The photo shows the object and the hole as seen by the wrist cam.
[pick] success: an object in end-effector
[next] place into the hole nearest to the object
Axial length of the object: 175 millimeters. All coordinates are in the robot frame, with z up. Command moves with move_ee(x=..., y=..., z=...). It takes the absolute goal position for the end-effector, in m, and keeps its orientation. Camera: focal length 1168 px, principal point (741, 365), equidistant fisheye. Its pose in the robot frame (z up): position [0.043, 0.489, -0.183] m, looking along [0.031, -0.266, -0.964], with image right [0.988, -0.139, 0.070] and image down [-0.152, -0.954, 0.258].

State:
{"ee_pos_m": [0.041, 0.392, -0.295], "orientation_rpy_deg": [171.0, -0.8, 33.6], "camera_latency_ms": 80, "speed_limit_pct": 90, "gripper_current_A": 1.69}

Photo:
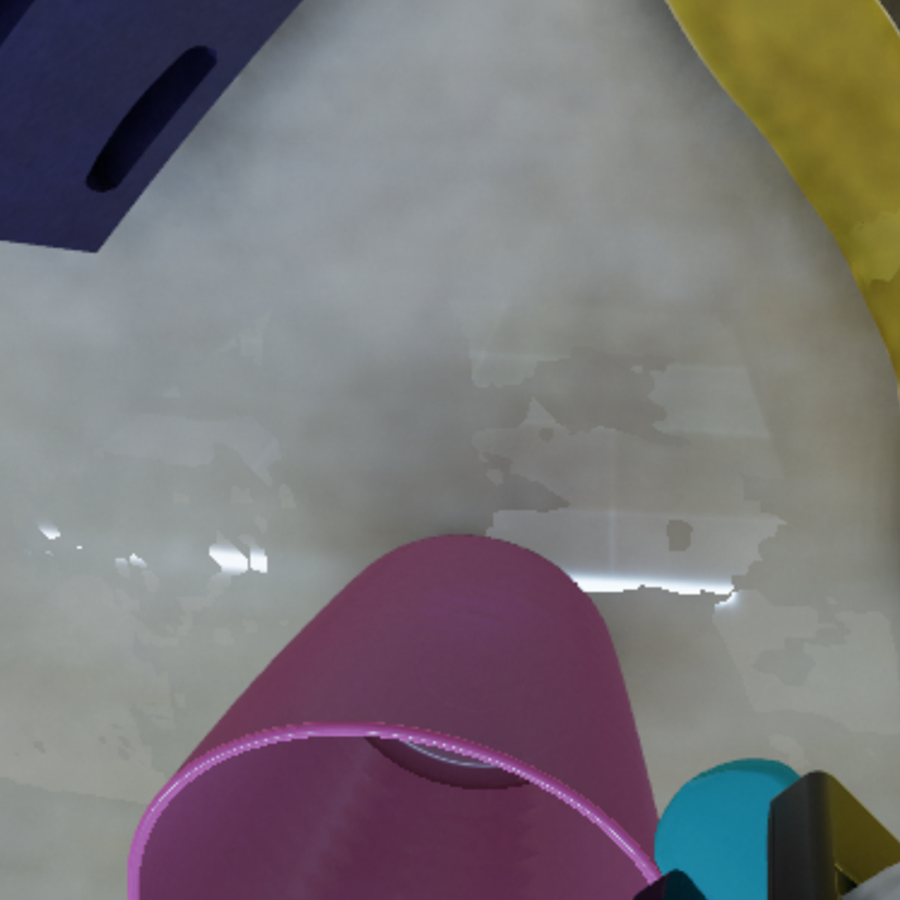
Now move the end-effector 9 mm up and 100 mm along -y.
move_ee(x=0.041, y=0.292, z=-0.286)

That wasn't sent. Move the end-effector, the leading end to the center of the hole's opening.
move_ee(x=-0.021, y=0.482, z=-0.330)
